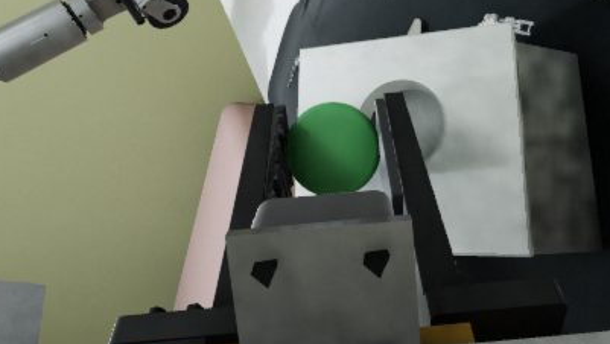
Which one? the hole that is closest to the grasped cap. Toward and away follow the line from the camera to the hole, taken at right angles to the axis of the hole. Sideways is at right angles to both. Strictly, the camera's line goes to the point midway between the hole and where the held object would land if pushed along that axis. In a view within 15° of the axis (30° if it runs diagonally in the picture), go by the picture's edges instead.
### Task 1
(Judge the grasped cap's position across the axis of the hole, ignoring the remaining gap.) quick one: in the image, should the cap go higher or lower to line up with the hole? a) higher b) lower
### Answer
a
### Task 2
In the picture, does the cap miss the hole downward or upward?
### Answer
It misses downward in the picture.
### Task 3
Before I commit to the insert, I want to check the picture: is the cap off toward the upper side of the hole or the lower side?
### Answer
It's off toward the lower side in the picture.
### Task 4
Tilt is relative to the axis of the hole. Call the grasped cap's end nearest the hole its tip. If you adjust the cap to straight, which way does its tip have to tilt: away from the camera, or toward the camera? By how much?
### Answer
Toward the camera, 24 degrees
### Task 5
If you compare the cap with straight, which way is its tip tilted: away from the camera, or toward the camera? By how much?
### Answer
Away from the camera, 24 degrees
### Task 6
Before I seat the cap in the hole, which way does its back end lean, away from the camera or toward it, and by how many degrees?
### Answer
Toward the camera, by 24 degrees.
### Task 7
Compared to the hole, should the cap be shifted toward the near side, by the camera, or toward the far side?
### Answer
Toward the near side, 14.9 mm.
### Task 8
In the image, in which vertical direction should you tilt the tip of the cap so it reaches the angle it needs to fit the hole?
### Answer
Down
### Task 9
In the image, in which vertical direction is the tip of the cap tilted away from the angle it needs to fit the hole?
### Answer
Up
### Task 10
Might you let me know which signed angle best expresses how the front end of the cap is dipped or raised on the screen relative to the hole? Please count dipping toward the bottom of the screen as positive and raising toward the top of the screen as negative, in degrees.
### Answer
-2°
